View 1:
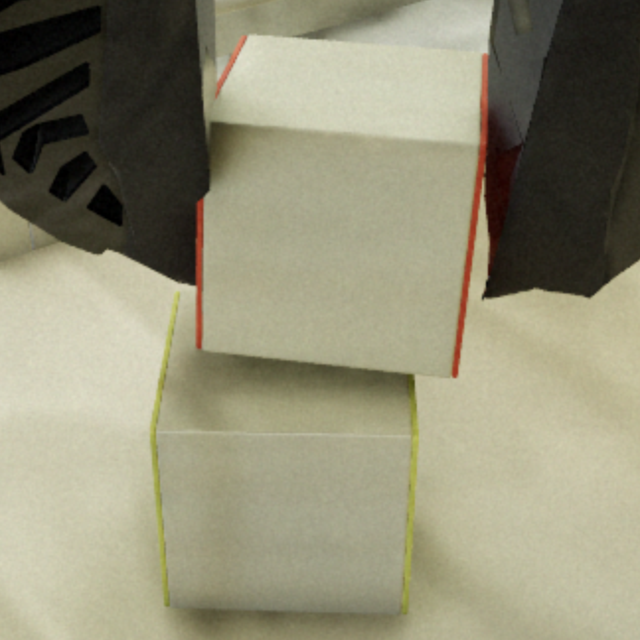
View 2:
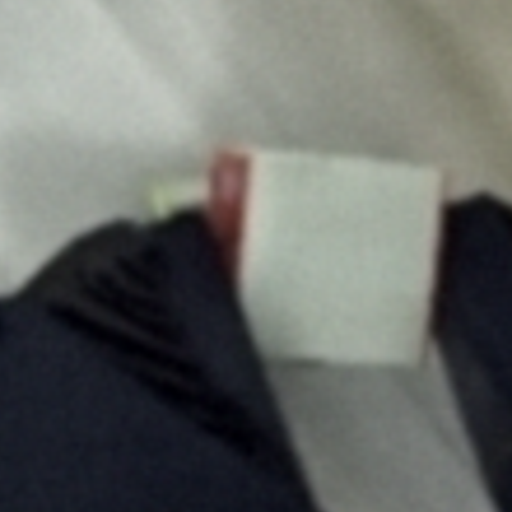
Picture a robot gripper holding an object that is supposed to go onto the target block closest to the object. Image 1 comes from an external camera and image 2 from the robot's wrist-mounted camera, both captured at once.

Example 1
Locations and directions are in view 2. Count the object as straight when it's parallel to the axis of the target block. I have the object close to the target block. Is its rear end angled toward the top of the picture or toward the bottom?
Top
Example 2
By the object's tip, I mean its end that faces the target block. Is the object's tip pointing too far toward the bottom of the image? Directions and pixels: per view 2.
Yes
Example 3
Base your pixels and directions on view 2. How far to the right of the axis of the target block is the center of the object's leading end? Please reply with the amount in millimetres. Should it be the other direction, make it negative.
6
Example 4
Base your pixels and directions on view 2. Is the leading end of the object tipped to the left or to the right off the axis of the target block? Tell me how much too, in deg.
Left, 3 degrees
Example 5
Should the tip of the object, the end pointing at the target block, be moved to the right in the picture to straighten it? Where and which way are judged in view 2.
Yes
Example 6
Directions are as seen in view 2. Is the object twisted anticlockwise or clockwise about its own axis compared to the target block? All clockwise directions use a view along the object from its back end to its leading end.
Clockwise
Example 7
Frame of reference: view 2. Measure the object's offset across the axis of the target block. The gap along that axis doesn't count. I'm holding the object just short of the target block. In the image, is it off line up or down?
up
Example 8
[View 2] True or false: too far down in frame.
False
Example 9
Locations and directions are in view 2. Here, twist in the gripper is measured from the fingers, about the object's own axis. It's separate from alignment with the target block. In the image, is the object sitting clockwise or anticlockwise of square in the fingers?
clockwise
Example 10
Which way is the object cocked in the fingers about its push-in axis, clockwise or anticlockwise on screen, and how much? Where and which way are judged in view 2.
clockwise, 6°
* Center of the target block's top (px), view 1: (287, 356)
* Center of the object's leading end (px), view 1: (337, 303)
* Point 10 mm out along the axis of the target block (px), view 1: (286, 287)
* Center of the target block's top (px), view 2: (255, 284)
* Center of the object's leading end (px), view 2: (294, 242)
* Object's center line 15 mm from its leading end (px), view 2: (316, 252)
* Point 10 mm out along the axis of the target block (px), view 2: (265, 297)
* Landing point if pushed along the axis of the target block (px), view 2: (291, 239)
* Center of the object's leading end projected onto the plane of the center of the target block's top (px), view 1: (337, 321)
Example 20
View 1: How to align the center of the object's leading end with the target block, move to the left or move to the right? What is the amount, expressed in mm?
Left, 6 mm
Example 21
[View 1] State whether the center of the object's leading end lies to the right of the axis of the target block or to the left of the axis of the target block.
Right
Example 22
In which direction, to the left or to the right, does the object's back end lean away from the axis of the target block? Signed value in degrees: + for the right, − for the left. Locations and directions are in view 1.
3
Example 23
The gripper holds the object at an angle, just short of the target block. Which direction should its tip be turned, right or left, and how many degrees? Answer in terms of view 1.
Right, 3 degrees
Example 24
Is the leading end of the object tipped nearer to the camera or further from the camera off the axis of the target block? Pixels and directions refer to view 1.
Nearer
